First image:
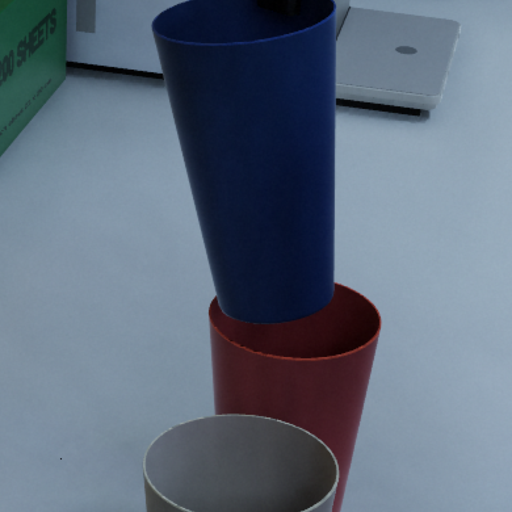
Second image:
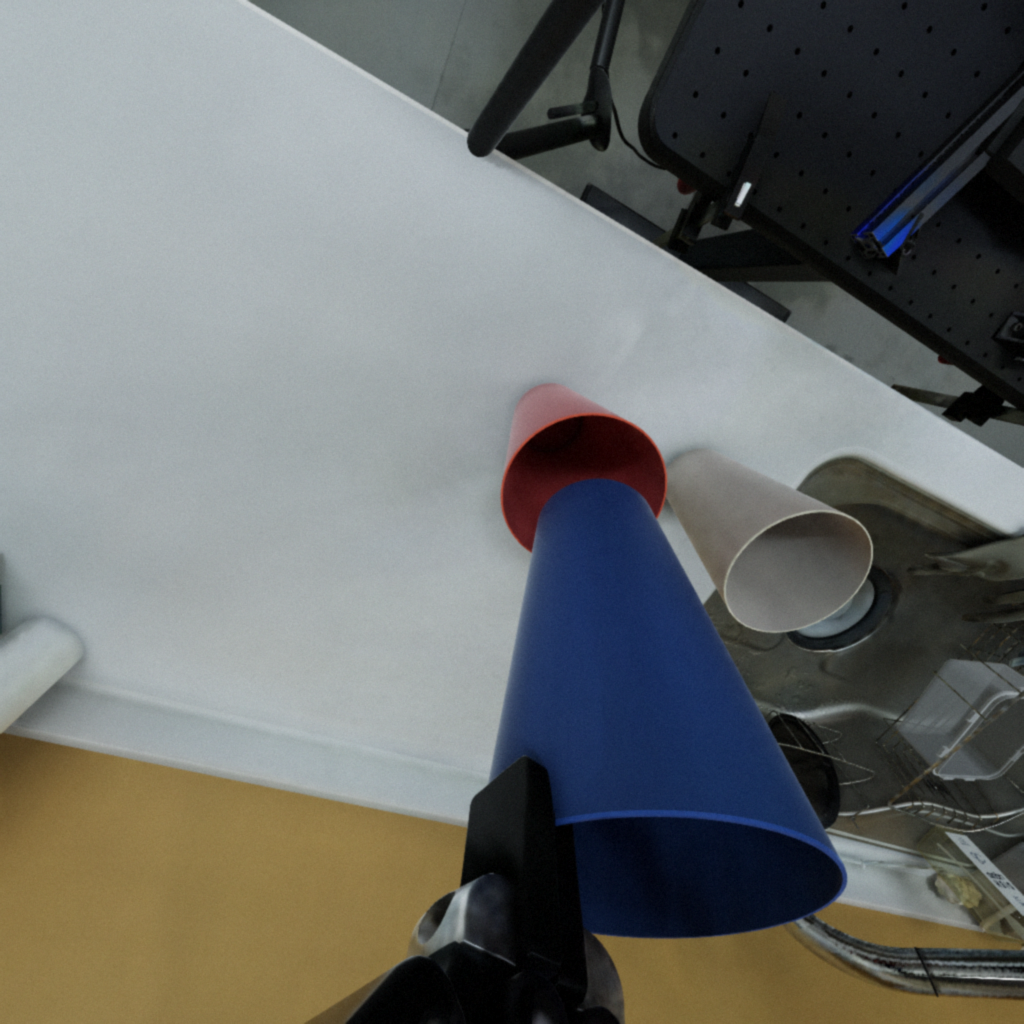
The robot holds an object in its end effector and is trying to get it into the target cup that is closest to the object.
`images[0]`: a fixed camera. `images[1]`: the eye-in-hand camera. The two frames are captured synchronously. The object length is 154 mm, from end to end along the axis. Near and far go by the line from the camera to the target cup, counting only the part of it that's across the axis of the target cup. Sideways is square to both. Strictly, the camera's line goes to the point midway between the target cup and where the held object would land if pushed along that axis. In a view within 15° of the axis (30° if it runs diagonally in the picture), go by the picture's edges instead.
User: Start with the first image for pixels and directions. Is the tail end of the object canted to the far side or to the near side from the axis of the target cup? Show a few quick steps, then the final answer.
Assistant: If it were straight, the object would be seen about 61° from end-on
It's seen about 66° from end-on
Its tail end leans 66 - 61 = 5° to the far side, so its leading end points to the near side
=> Far side
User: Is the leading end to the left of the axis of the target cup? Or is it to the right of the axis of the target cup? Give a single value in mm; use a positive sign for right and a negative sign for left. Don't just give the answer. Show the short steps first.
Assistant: Leading end at [276, 301], target cup at [295, 316]
Gap along the axis ≈ 11.9 mm
Pushed straight in, it lands at [275, 321]
Its miss has a component of 19.5 px left
Scale that way ≈ 1.91 px/mm
Offset = 19.5 / 1.91 = 10.2 mm
=> -10.2
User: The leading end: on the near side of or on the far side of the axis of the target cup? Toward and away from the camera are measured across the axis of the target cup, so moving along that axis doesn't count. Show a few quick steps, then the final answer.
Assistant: The first image: leading end at [276, 301], target cup at [295, 316]
The second image: leading end at [593, 524], target cup at [584, 495]
Let g be the gap along the axis, d the offset away from the first image's camera, and s the offset to the right in the first image
s ≈ -10.2 mm
In the first image it looks 7.2 mm out along the axis: 0.88 g + 0.48 d = 7.2
In the second image it looks 16.2 mm out along the axis: 0.47 g - 0.58 d - 0.66 s = 16.2
Solving: g = 11.8 mm, d = -6.7 mm
=> Near side
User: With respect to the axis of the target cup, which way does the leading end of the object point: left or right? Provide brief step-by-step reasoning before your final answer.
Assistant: Leading end at [276, 301]
50 mm back along its center line: [266, 211]
If it were straight, that would be at [283, 214]
The difference has a component of 16.9 px left
At about 1.97 px/mm, that's 16.9 / 1.97 = 8.6 mm
Its tail end leans asin(8.6 / 50) = 10° that way, so its leading end points right
=> Right
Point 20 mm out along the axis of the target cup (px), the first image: [297, 282]
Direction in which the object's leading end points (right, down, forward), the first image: [0.09, 0.91, 0.41]
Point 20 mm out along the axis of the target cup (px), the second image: [591, 512]
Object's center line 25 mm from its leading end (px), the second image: [598, 555]
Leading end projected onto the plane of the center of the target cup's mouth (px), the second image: [589, 514]
